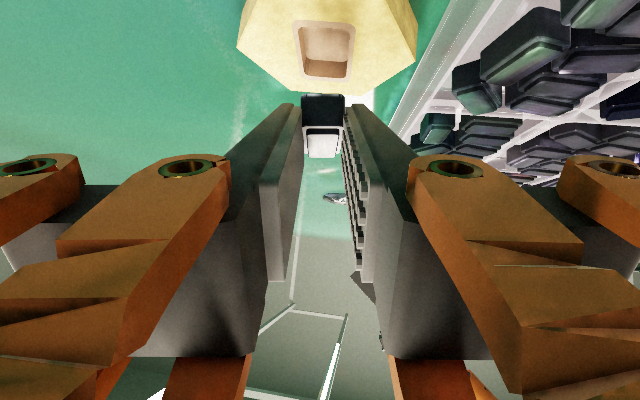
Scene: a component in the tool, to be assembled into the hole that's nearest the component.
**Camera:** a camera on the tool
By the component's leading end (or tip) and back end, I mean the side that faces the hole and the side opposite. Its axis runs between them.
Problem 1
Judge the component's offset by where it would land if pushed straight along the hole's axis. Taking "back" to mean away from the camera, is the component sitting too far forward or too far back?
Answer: too far forward
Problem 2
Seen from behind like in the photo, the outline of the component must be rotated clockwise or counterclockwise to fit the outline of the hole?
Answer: counterclockwise
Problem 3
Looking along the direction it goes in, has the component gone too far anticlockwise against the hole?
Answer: No
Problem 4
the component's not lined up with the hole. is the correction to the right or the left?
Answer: to the left
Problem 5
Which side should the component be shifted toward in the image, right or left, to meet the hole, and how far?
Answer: Left, 1.5 mm
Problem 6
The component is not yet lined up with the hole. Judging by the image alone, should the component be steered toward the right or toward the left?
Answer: Toward the left
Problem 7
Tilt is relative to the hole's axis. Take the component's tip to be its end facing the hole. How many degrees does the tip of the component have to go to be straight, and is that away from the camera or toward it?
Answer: 2°, toward the camera
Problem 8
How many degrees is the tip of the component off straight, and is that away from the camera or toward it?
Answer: 2°, away from the camera
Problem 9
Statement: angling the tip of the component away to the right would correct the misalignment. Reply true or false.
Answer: true
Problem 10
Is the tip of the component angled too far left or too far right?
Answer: Too far left
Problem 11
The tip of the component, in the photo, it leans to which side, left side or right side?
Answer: left
